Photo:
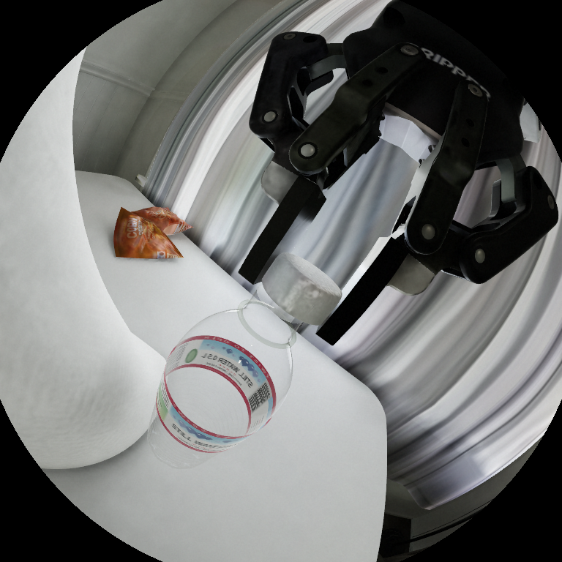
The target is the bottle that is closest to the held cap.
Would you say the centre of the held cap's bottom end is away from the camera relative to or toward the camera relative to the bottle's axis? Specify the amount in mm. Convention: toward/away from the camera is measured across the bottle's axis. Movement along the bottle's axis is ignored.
3.3 mm toward
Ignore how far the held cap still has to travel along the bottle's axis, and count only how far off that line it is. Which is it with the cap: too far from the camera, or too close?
Too close to the camera, 3.3 mm.
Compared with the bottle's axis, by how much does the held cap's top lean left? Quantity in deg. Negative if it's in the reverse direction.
1
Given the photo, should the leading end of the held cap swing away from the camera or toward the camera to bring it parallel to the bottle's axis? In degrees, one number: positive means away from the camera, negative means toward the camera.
1
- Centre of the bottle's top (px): [282, 303]
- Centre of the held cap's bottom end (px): [295, 298]
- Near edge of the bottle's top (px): [273, 313]
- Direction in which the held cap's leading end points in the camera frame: [-0.53, 0.79, 0.32]
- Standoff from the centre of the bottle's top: 6.0 mm
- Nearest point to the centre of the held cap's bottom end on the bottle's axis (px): [290, 291]
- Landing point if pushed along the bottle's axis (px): [286, 310]
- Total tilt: 1°
